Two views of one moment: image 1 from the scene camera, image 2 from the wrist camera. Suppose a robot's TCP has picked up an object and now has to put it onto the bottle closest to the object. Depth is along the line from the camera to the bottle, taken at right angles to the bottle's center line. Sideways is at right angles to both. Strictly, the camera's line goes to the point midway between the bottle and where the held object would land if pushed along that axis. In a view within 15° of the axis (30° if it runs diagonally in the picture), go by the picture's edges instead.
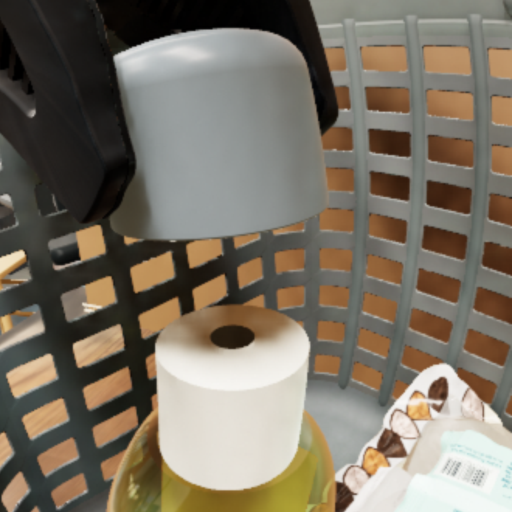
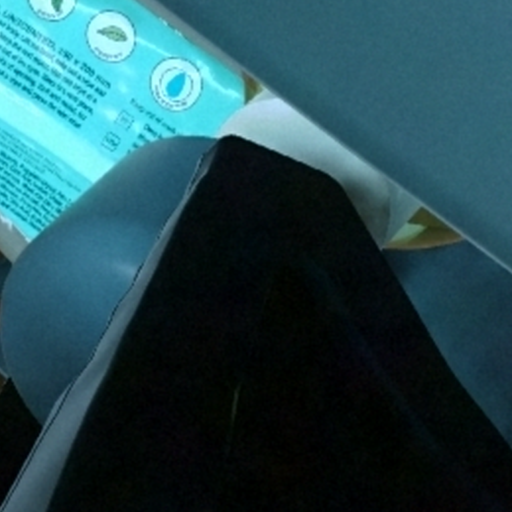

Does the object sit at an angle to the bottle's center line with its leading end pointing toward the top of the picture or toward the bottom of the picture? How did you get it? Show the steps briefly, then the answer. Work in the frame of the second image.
Leading end at [217, 266]
10 mm back along its center line: [179, 311]
If it were straight, that would be at [174, 306]
The difference has a component of 7.0 px toward the bottom of the picture
At about 9.02 px/mm, that's 7.0 / 9.02 = 0.8 mm
Its rear end leans asin(0.8 / 10) = 5° that way, so its leading end points toward the top of the picture
Answer: Up

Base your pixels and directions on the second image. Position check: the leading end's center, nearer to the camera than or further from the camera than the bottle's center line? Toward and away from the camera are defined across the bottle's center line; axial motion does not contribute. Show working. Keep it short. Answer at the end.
The second image: leading end at [217, 266], bottle at [290, 198]
The first image: leading end at [219, 208], bottle at [232, 336]
Let g be the gap along the axis, d the offset away from the second image's camera, and s the offset downward in the second image
s ≈ 0.1 mm
In the second image it looks 11.8 mm out along the axis: 0.58 g + 0.82 d = 11.8
In the first image it looks 19.1 mm out along the axis: 0.86 g + 0.32 d + 0.4 s = 19.1
Solving: g = 22.8 mm, d = -1.7 mm
Answer: Nearer
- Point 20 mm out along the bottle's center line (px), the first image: [229, 224]
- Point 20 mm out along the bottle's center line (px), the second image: [220, 262]
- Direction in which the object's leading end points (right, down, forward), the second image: [0.42, -0.46, 0.78]
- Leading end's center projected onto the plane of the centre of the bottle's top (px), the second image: [298, 191]
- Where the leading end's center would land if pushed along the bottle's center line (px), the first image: [225, 339]
